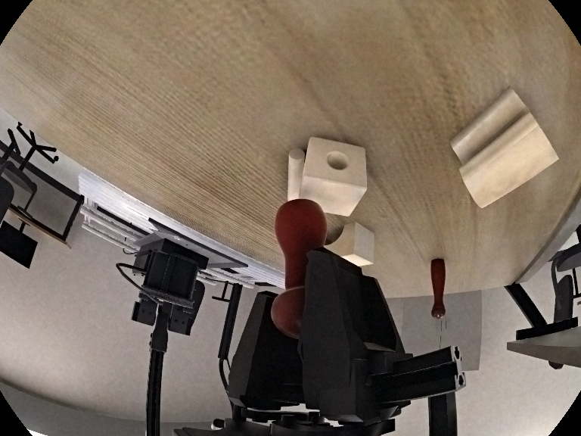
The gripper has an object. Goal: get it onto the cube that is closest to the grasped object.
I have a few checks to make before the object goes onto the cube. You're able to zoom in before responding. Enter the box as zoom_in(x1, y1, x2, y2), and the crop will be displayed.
zoom_in(220, 130, 410, 320)
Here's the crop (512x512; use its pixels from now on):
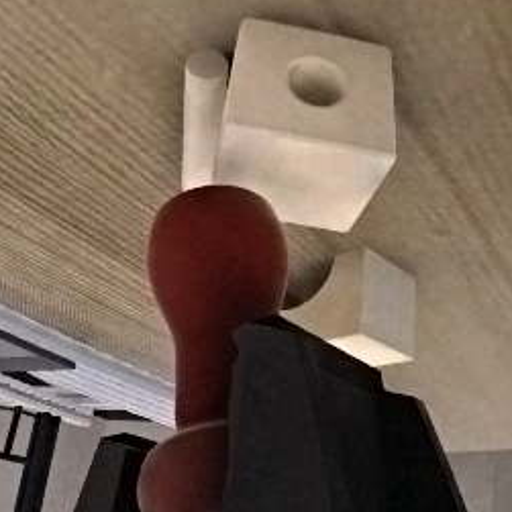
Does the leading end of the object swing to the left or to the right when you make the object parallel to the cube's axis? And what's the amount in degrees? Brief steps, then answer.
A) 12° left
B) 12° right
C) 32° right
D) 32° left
Leading end at x=214, y=225
30 mm back along its center line: x=228, y=377
If it were straight, that would be at x=186, y=388
The difference has a component of 40.5 px to the right
At about 6.38 px/mm, that's 40.5 / 6.38 = 6.3 mm
Its rear end leans asin(6.3 / 30) = 12° that way, so its leading end points to the left
Final answer: B
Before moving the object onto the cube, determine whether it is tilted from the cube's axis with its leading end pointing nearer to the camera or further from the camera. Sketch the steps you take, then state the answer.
If it were straight, the object would be seen about 62° from end-on
It's seen about 50° from end-on
Its rear end leans 62 - 50 = 12° nearer to the camera, so its leading end points further from the camera
Final answer: further
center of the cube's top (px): x=293, y=188
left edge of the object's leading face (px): x=150, y=227
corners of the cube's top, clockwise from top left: x=224, y=128, x=396, y=163, x=347, y=237, x=206, y=210
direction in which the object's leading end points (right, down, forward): [-0.05, -0.78, 0.63]
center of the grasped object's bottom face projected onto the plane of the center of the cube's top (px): x=222, y=178
